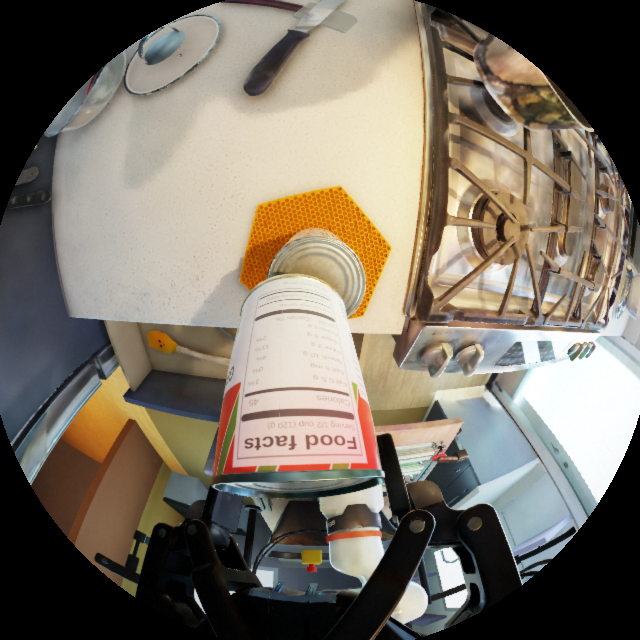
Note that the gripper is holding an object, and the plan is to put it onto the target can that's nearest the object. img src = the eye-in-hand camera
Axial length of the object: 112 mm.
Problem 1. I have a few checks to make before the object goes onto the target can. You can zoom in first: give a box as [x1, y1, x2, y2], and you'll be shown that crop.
[100, 230, 460, 590]
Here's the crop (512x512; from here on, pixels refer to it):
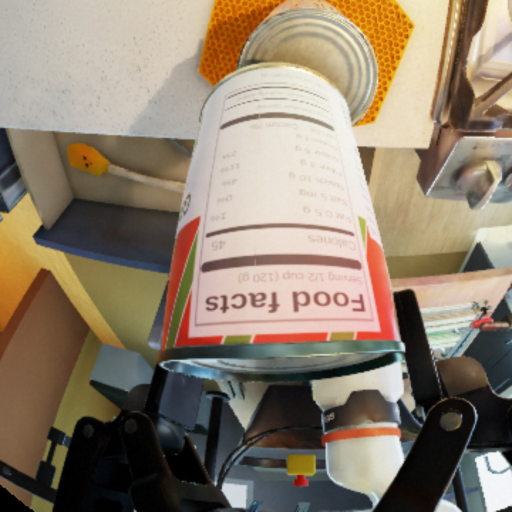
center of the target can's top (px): (307, 79)
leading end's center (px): (275, 127)
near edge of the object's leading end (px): (280, 61)
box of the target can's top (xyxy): [237, 6, 378, 143]
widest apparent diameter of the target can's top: 142 px
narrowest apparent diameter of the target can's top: 136 px
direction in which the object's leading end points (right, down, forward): [-0.09, -0.66, 0.74]
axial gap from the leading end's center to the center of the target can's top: 12.9 mm
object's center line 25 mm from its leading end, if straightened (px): (270, 152)
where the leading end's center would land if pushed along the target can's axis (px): (276, 117)

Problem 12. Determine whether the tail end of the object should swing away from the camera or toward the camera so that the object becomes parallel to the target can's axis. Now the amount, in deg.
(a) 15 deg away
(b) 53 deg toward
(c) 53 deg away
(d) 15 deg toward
d

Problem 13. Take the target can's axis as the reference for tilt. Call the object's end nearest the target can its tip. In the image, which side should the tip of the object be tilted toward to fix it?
Right

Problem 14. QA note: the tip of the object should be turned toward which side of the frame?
Right

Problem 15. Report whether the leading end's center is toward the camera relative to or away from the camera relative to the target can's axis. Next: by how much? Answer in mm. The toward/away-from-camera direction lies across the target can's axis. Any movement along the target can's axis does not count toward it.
22.1 mm away

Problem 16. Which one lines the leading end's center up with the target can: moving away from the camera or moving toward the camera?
toward

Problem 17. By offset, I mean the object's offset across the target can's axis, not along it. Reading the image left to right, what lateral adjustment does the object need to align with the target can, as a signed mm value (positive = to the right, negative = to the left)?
+14.5 mm
